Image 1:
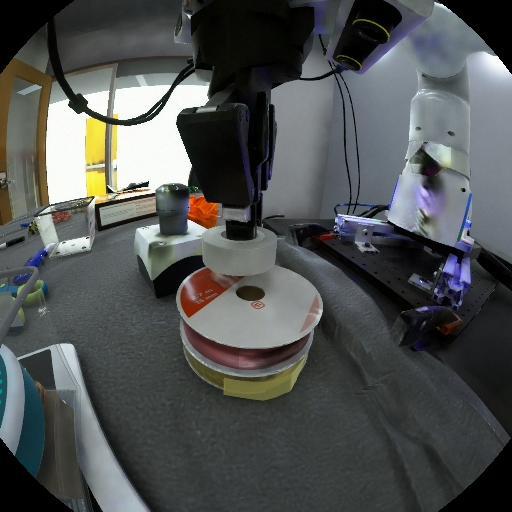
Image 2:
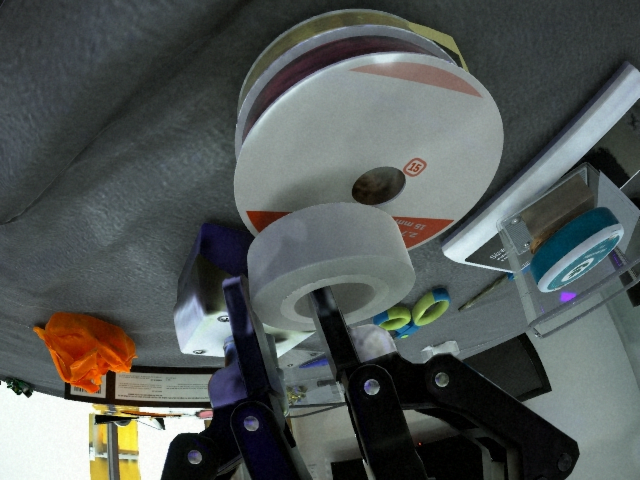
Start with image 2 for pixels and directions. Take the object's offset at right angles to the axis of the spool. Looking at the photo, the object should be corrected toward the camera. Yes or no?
Yes

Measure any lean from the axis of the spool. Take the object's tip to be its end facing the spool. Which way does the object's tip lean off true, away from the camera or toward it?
Toward

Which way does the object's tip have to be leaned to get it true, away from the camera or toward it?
Away

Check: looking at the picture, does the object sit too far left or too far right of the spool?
Too far left

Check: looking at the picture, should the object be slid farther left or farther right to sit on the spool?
Farther right

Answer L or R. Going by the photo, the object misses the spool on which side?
L
